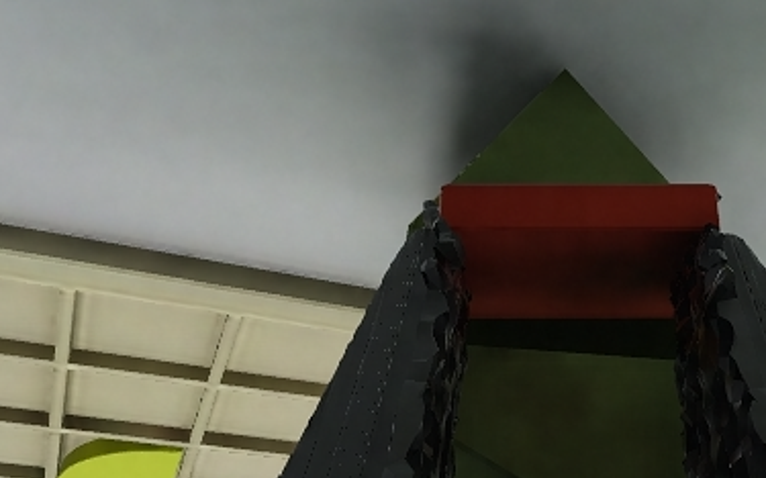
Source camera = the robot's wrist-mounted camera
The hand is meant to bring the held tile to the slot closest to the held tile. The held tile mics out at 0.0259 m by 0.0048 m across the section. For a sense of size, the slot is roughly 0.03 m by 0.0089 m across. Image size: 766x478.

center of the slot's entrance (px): (585,322)
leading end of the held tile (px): (568,299)
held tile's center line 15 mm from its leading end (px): (574,250)
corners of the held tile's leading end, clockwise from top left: (456,279), (677,279), (680,318), (455,319)
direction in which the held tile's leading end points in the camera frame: [-0.04, 0.46, 0.89]
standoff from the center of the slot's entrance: 6.6 mm
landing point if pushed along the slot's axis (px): (555,329)
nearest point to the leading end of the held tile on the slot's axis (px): (599,292)
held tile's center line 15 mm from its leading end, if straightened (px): (600,219)

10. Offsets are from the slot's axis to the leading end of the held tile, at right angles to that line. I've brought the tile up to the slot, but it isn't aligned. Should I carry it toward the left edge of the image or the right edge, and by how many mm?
The right edge, 3.0 mm

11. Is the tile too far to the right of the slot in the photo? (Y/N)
N

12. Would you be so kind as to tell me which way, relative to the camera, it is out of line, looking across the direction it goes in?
Toward the camera

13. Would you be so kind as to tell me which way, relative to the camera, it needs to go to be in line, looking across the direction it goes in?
Away from the camera

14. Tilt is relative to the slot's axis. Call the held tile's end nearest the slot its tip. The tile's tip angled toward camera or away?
away

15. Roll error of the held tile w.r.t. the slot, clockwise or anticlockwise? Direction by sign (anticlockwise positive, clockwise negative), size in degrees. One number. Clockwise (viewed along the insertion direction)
0

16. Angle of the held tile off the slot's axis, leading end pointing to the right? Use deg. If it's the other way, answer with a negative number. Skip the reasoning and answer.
4

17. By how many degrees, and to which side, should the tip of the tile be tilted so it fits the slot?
4° to the left
